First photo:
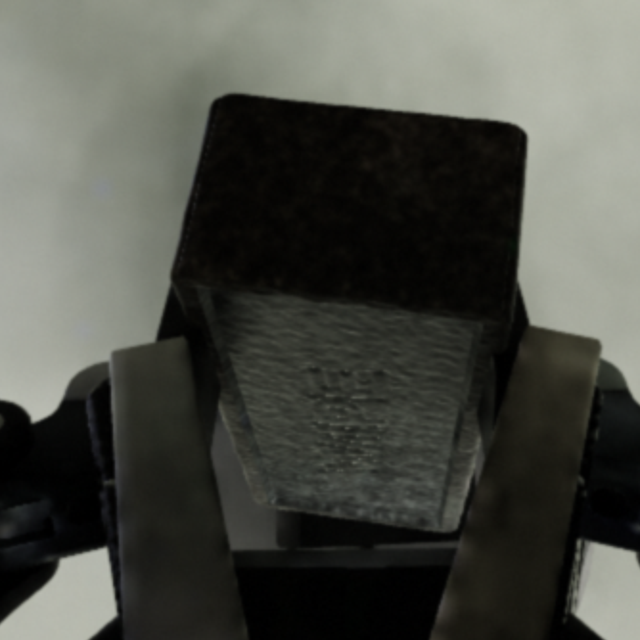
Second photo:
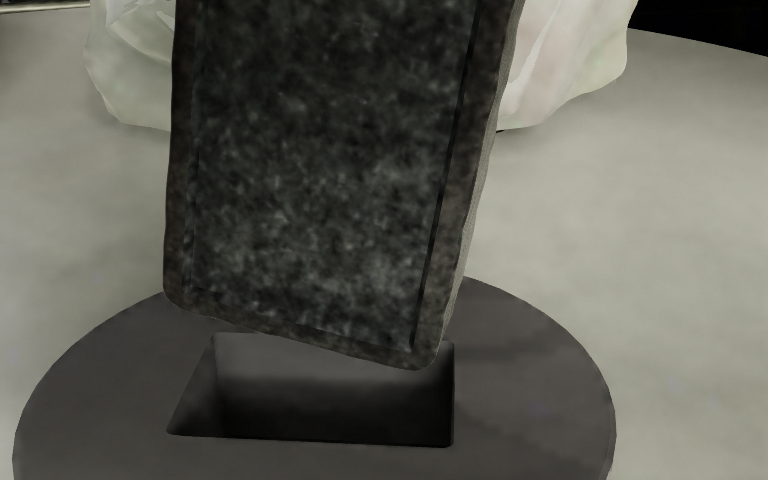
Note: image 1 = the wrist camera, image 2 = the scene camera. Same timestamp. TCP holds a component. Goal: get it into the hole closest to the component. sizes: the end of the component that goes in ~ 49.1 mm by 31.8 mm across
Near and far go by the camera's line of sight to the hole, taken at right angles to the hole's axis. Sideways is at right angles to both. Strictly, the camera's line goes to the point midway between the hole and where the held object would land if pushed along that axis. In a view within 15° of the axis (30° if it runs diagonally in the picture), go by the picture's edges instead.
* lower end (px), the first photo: [364, 457]
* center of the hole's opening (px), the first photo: [374, 477]
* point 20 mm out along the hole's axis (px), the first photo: [361, 455]
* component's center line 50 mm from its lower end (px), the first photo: [360, 384]
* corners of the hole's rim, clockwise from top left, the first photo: [278, 420], [471, 407], [479, 540], [275, 550]
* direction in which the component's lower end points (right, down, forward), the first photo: [0.04, 0.45, 0.89]
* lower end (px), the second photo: [319, 302]
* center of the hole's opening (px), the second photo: [320, 384]
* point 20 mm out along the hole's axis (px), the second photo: [316, 294]
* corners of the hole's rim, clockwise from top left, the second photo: [213, 331], [454, 341], [454, 448], [162, 435]
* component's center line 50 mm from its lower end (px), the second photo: [356, 32]
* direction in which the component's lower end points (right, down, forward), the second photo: [-0.15, 0.89, 0.43]
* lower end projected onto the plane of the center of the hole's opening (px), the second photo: [323, 384]
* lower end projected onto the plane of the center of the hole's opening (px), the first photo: [376, 477]
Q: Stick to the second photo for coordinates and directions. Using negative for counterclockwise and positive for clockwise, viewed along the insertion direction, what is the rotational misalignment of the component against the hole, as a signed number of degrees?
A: +9°
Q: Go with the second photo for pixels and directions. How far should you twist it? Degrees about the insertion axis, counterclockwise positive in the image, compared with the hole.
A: +9
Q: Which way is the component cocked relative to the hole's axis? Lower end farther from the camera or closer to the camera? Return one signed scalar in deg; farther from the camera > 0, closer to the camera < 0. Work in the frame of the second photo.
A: +1
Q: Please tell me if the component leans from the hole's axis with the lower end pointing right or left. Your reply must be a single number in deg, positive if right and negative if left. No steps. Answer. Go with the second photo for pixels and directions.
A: -9
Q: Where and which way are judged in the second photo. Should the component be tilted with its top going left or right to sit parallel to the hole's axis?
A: left
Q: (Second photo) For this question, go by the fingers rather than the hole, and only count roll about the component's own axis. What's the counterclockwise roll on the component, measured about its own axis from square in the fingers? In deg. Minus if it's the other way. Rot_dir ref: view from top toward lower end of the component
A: -9
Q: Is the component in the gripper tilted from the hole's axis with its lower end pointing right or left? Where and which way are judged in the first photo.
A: left
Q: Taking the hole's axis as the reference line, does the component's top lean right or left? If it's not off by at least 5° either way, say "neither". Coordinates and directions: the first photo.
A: right
